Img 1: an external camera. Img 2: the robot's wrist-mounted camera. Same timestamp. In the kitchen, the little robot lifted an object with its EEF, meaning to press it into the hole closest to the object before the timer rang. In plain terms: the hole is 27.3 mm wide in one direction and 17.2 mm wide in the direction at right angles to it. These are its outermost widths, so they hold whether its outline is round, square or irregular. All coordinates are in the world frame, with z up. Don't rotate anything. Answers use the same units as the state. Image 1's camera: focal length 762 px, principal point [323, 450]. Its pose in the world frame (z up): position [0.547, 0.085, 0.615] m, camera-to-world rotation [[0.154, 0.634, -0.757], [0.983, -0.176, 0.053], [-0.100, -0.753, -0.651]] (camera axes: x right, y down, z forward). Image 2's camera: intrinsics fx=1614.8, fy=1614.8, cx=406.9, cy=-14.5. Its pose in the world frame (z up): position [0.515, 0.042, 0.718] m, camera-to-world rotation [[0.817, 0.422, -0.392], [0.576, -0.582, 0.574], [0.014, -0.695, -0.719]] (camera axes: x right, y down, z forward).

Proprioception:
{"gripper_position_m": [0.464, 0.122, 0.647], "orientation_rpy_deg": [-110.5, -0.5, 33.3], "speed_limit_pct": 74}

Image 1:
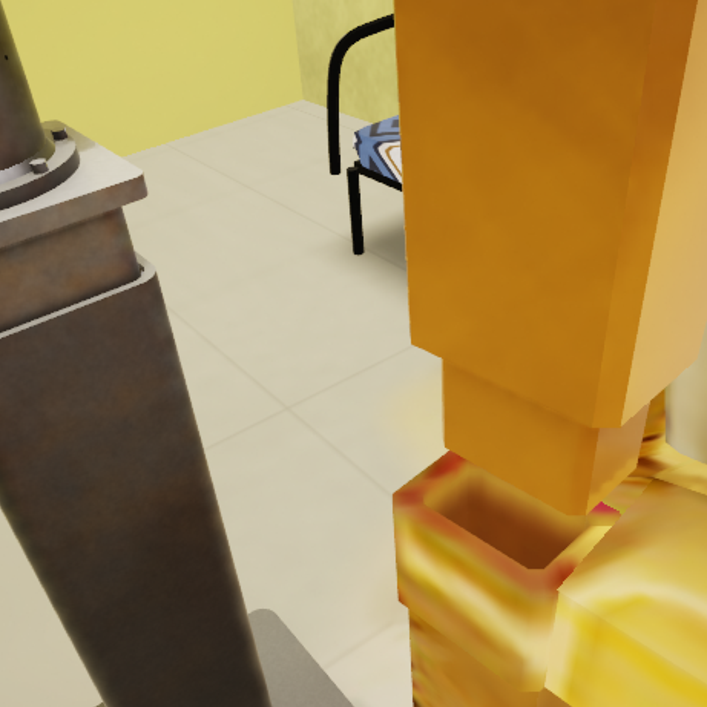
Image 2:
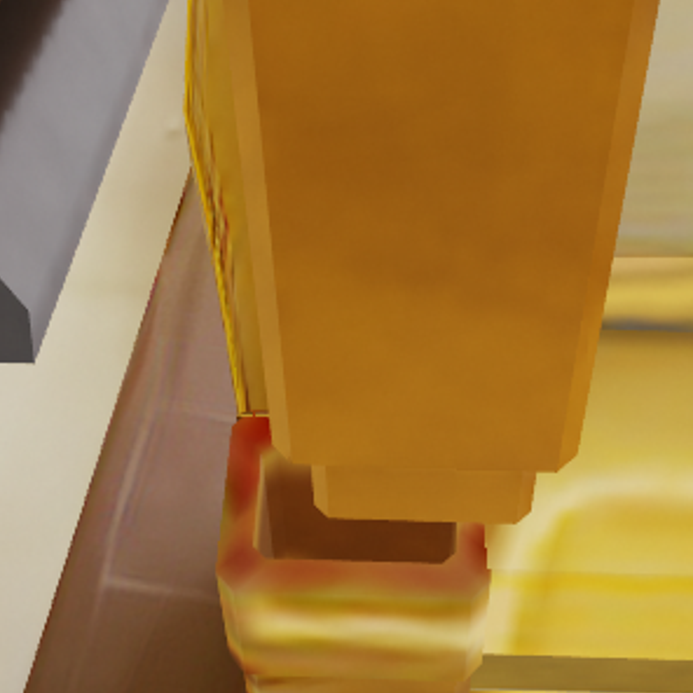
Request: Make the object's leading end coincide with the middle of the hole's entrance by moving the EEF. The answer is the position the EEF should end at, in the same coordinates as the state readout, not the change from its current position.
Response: [0.454, 0.122, 0.624]
